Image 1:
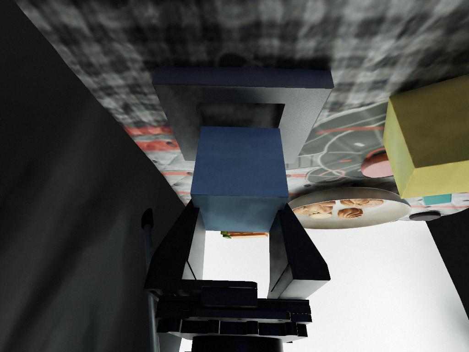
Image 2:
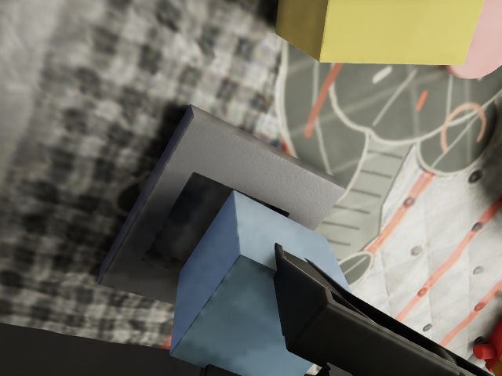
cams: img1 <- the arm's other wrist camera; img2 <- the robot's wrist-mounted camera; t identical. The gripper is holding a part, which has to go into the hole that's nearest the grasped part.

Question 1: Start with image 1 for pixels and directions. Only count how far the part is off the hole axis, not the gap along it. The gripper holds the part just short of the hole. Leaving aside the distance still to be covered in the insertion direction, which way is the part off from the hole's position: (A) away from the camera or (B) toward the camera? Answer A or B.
A

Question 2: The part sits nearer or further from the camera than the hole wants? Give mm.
Further, 21.5 mm.

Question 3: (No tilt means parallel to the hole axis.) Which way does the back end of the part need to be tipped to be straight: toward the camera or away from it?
The back end needs to be tipped away from the camera.

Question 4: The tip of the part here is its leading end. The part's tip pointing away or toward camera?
away

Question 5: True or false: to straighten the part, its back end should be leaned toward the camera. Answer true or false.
false
